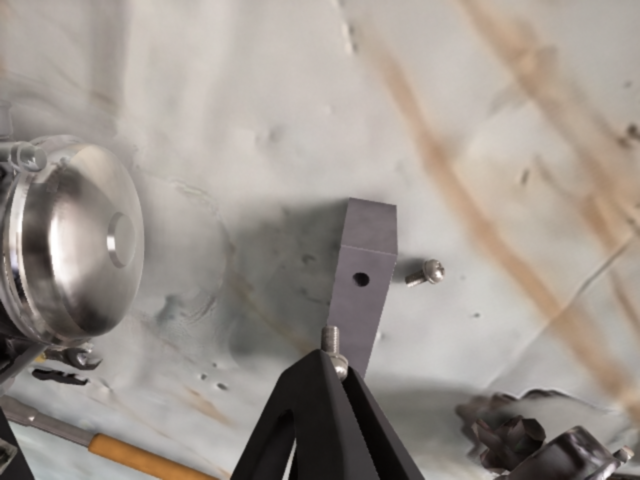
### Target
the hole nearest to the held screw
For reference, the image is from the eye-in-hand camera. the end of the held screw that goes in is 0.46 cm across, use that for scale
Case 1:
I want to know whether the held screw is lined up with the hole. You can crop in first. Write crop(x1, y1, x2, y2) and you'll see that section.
crop(270, 240, 410, 380)
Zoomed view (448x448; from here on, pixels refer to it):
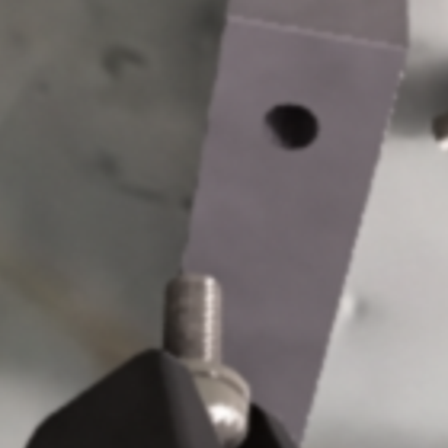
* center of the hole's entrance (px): x=290, y=127
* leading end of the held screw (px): x=193, y=288
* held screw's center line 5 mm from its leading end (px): x=191, y=338
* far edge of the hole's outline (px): x=286, y=149
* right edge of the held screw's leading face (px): x=221, y=289
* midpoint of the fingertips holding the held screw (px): x=157, y=413
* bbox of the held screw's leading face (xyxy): [164, 269, 221, 306]
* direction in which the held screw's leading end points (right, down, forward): [0.04, -0.63, 0.77]
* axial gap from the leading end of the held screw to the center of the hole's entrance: 20.5 mm
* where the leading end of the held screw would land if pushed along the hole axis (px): x=218, y=135
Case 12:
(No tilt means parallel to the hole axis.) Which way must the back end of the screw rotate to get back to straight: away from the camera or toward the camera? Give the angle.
Toward the camera, 7°
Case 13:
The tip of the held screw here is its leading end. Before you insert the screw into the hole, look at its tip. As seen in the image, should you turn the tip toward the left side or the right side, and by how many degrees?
The right side, 6 degrees
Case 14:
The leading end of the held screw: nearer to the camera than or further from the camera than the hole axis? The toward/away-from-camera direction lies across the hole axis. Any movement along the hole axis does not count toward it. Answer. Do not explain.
further
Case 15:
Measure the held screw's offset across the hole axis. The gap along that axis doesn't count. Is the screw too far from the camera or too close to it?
Too far from the camera, by 2.2 mm.
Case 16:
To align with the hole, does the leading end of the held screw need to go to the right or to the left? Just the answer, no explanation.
right
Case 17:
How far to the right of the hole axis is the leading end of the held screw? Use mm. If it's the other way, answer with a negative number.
-6.5
